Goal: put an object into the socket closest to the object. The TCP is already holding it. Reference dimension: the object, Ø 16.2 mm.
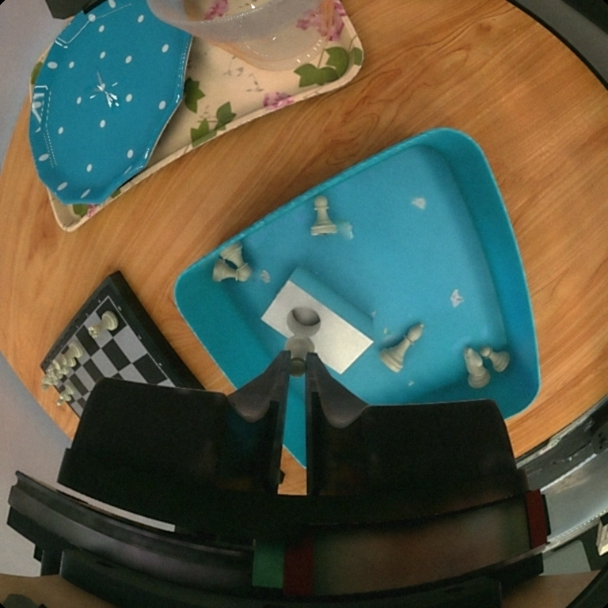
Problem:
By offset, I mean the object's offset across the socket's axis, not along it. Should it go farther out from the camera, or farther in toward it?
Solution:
Farther in toward the camera, 4 mm.
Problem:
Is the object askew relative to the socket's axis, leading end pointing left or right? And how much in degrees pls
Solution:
6.5° left
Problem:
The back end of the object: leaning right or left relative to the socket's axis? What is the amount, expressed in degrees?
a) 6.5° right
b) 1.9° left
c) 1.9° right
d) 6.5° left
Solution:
a
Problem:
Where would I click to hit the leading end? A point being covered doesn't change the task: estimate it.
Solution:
(299, 346)
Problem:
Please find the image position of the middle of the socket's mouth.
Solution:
(303, 322)
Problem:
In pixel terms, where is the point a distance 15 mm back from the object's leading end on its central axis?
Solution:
(297, 362)
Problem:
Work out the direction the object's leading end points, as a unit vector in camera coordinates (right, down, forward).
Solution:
[0.06, -0.42, 0.91]
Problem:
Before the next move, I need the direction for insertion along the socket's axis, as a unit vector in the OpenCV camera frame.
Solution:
[0.18, -0.39, 0.90]
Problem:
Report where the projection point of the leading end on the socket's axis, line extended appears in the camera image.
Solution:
(296, 339)
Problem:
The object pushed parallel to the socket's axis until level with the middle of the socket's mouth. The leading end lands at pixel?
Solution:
(306, 328)
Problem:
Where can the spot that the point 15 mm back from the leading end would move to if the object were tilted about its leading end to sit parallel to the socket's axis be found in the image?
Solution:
(294, 362)
